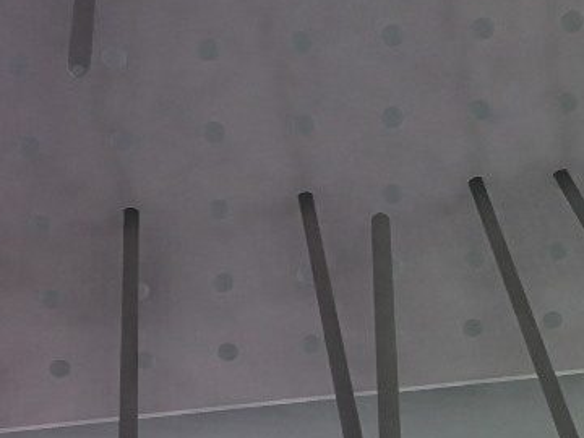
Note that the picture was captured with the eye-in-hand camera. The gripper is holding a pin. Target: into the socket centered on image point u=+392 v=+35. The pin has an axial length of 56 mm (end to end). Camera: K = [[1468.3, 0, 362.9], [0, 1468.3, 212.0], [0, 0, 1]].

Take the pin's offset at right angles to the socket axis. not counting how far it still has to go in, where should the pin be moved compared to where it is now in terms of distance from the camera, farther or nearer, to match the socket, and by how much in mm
nearer, 1.5 mm

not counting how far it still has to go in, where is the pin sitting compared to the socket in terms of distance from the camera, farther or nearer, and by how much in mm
farther, 1.5 mm

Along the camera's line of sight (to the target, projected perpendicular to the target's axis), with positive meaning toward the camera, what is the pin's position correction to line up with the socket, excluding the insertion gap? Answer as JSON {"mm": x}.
{"mm": 1.5}

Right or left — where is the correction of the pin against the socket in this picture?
Right

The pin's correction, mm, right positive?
6.7 mm

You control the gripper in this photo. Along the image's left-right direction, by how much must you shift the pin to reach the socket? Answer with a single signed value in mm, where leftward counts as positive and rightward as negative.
-6.7 mm

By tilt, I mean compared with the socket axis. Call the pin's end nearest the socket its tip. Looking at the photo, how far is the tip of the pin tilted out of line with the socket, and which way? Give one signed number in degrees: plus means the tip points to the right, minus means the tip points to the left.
9.7°

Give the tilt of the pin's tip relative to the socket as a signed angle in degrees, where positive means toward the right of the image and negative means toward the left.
+9.7°

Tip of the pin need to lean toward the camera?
No

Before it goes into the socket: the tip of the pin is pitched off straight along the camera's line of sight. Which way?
Toward the lens

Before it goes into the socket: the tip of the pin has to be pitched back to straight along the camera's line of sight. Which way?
Away from the lens
